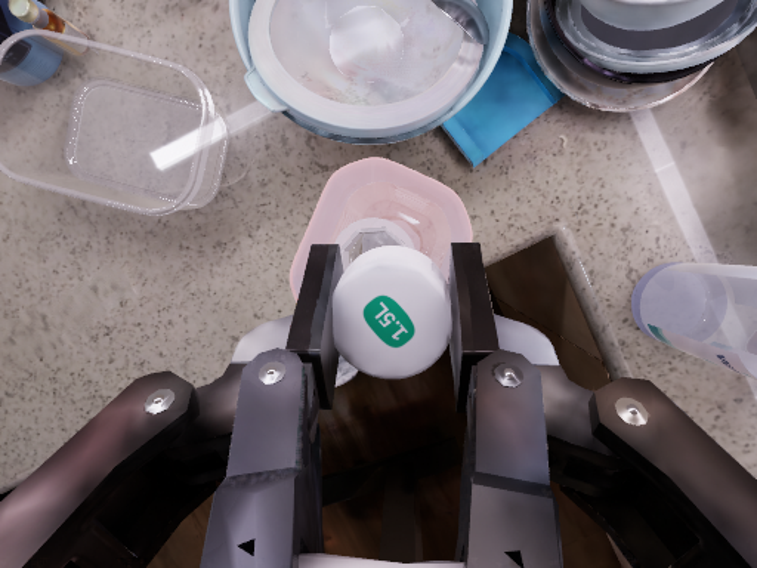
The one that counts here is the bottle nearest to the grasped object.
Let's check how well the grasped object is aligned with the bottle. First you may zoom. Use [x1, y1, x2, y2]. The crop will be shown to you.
[250, 150, 460, 360]
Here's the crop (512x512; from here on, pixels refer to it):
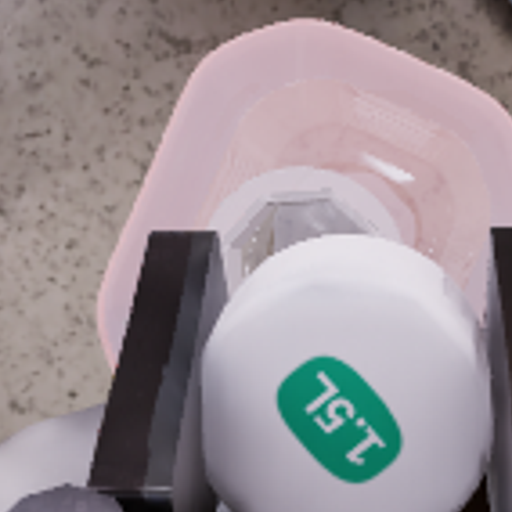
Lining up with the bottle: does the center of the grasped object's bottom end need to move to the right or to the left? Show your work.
Leading end at [350, 368], bottle at [302, 275]
Gap along the axis ≈ 28.5 mm
Pushed straight on, it lands at [353, 341]
Its miss has a component of 50.6 px to the right
Scale that way ≈ 7.08 px/mm
Offset = 50.6 / 7.08 = 7.1 mm
=> left
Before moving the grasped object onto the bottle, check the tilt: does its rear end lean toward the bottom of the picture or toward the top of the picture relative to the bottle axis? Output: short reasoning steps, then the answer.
Leading end at [350, 368]
20 mm back along its center line: [341, 419]
If it were straight, that would be at [347, 395]
The difference has a component of 23.9 px toward the bottom of the picture
At about 10.2 px/mm, that's 23.9 / 10.2 = 2.3 mm
Its rear end leans asin(2.3 / 20) = 7° that way, so its leading end points toward the top of the picture
=> down
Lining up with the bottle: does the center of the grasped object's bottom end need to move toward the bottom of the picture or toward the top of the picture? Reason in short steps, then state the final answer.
Leading end at [350, 368], bottle at [302, 275]
Gap along the axis ≈ 28.5 mm
Pushed straight on, it lands at [353, 341]
Its miss has a component of 66.3 px toward the bottom of the picture
Scale that way ≈ 7.07 px/mm
Offset = 66.3 / 7.07 = 9.4 mm
=> up
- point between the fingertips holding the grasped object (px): [357, 290]
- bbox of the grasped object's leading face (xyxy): [214, 234, 487, 495]
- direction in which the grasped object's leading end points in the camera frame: [0.07, -0.21, 0.97]
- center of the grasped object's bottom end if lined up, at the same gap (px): [288, 286]
